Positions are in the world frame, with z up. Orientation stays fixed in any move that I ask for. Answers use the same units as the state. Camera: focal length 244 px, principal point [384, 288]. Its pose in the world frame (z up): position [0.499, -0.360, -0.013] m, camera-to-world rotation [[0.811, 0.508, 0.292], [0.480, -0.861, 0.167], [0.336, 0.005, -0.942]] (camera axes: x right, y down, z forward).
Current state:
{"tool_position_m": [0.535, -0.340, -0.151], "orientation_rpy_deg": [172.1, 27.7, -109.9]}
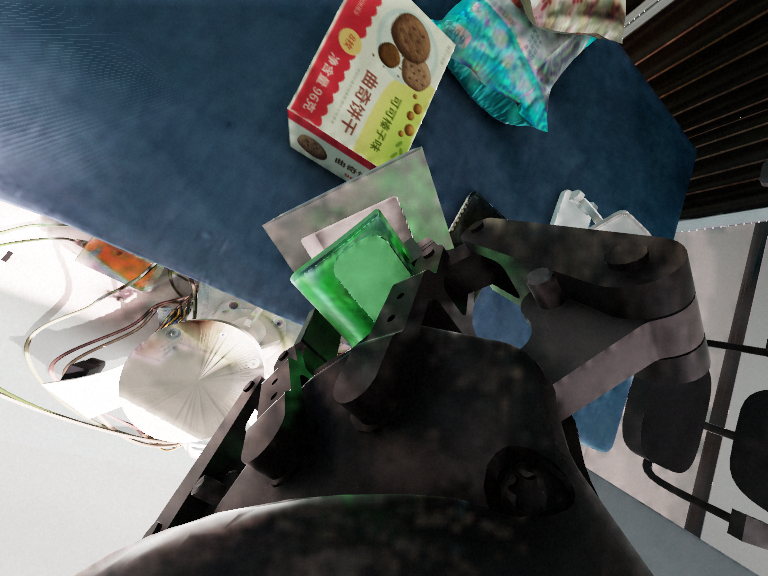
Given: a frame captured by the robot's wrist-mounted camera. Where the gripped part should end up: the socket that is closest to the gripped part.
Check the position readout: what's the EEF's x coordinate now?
0.535 m

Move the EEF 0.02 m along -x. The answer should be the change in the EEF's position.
[-0.020, 0.000, 0.000]

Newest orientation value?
[172.1, 27.7, -109.9]

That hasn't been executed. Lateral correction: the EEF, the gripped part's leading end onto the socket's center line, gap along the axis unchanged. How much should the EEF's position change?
[-0.003, 0.004, 0.003]
